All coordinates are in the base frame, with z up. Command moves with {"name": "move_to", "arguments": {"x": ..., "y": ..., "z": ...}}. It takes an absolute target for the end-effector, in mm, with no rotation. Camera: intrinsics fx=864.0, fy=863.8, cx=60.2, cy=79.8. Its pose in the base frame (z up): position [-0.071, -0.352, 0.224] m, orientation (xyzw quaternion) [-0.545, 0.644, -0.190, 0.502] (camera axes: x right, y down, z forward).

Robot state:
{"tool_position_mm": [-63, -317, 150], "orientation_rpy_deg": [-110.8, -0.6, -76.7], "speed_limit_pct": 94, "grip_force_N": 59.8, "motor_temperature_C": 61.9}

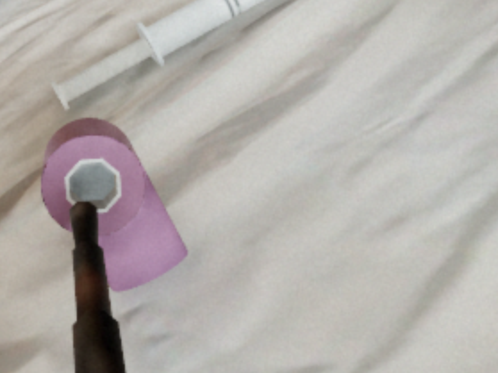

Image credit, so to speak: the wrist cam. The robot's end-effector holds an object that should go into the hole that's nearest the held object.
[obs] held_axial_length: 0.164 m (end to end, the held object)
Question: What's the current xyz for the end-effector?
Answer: [-63, -317, 150]
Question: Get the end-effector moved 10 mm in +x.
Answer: {"name": "move_to", "arguments": {"x": -53, "y": -317, "z": 150}}
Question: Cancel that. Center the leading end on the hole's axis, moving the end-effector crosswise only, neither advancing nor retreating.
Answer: {"name": "move_to", "arguments": {"x": -63, "y": -320, "z": 149}}
